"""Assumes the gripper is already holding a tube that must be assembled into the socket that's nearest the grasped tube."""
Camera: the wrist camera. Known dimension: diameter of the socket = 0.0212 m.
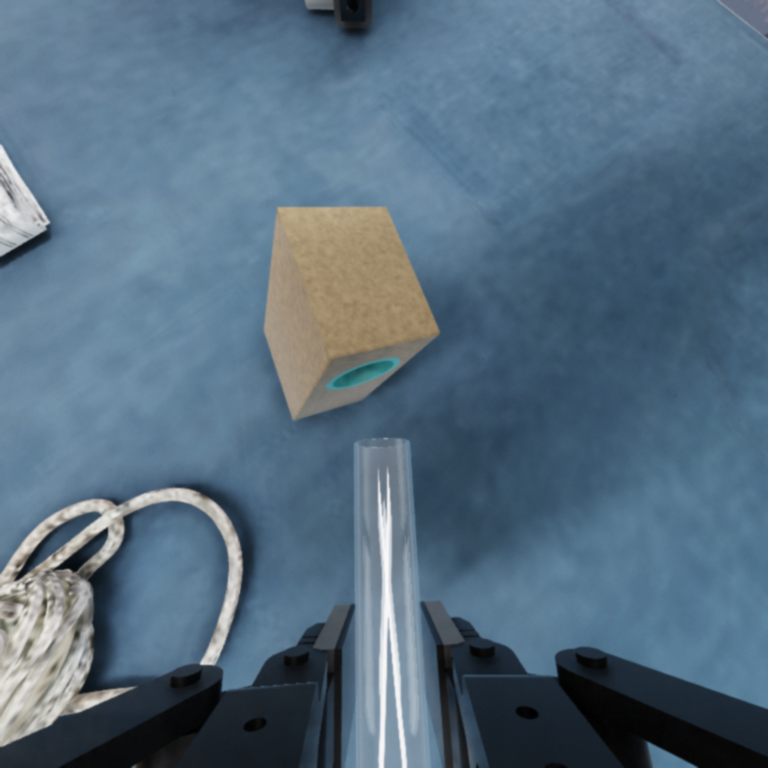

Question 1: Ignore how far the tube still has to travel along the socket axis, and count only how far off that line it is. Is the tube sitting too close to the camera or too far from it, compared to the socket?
Too far
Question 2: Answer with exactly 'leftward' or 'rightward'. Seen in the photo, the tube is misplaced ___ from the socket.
leftward
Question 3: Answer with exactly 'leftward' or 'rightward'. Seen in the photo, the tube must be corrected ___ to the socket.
rightward
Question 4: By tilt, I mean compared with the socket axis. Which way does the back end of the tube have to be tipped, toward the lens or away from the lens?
Away from the lens
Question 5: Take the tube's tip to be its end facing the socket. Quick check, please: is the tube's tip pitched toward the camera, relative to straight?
No
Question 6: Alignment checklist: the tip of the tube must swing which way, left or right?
left
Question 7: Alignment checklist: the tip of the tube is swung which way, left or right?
right
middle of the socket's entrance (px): x=363, y=374
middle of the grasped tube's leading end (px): x=381, y=442
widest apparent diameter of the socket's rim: 65 px
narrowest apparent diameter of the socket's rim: 15 px
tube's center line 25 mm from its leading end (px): x=384, y=518
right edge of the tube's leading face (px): x=409, y=441
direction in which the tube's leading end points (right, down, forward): [-0.04, -0.94, 0.34]
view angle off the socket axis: 77°
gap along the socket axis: 22 mm
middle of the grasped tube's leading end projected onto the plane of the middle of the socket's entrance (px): x=360, y=384
